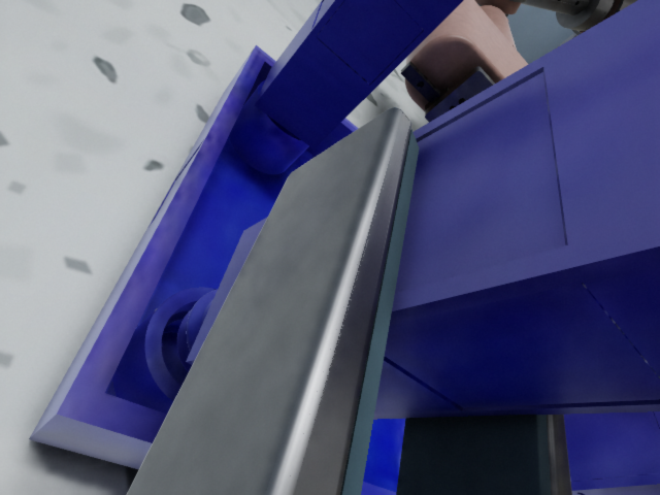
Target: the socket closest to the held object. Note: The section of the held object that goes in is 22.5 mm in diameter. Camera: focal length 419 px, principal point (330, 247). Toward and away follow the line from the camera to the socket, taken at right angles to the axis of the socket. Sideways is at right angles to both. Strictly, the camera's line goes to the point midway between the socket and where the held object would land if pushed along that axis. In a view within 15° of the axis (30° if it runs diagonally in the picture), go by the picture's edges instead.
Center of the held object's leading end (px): (214, 342)
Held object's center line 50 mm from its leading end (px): (361, 300)
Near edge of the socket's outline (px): (169, 373)
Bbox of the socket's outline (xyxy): [161, 300, 253, 396]
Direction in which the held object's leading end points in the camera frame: [-0.69, 0.29, 0.67]
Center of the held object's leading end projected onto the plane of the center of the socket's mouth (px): (209, 345)
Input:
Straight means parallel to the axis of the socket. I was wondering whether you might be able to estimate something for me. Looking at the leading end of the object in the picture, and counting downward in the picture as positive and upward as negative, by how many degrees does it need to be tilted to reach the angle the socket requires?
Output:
+9°
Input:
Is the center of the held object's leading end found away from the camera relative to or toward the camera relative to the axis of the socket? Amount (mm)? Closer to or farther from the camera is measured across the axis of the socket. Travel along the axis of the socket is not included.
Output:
0 mm
